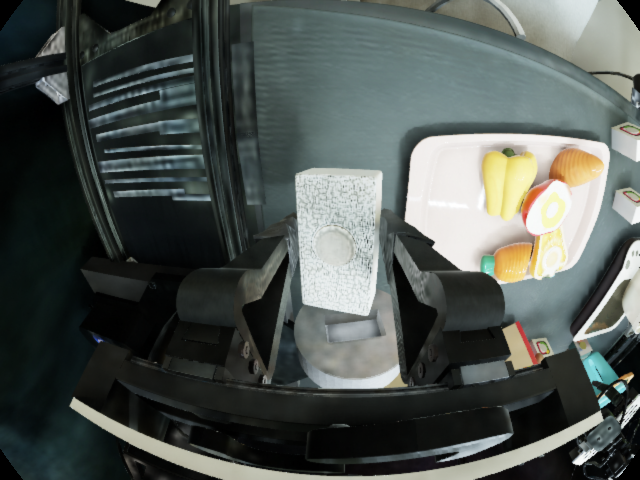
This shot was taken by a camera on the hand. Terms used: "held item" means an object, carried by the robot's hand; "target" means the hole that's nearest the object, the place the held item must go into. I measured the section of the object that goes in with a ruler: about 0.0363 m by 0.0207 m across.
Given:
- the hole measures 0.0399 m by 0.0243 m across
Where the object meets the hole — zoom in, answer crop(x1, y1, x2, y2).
crop(100, 10, 450, 360)
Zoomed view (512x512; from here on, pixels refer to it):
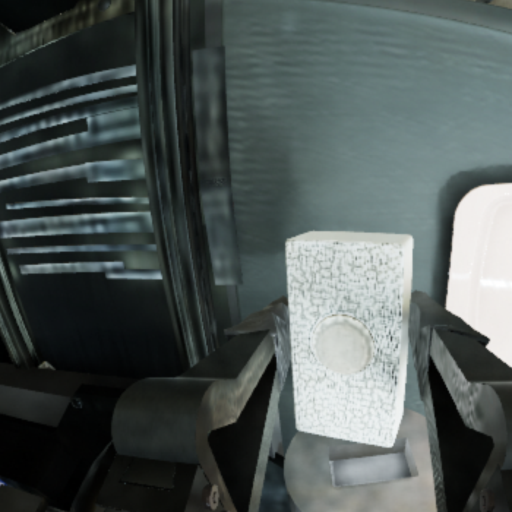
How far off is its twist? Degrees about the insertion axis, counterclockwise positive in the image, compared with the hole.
-25
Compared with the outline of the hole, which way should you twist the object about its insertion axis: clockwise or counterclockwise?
Twist it counterclockwise.
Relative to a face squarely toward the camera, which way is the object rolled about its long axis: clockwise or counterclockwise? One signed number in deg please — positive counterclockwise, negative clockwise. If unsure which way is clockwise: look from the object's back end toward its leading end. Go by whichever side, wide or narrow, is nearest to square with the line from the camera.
-15
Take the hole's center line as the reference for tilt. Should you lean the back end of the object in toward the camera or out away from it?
toward
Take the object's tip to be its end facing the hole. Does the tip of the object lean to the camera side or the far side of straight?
It leans to the camera side, by 11°.
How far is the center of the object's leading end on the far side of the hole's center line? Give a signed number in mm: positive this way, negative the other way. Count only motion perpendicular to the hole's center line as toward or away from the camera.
-13.3
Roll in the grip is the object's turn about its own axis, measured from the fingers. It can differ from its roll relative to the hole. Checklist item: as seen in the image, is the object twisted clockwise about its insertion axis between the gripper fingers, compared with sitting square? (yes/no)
Yes
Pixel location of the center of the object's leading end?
(350, 424)
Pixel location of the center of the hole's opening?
(372, 461)
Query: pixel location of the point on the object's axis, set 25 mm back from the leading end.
(351, 365)
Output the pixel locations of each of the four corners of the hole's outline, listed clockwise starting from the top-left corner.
(327, 446), (406, 437), (419, 475), (333, 487)
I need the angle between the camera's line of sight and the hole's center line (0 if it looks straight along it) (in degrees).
38
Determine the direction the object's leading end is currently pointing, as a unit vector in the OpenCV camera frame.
[0.02, 0.92, 0.39]
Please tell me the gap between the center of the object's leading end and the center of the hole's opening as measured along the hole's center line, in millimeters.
39.6
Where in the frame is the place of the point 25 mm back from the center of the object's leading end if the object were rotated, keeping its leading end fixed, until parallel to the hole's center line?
(351, 373)
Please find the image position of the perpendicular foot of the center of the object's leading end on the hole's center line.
(377, 401)
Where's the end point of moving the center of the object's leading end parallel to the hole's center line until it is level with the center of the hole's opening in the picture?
(349, 483)
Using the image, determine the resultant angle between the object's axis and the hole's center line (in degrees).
11
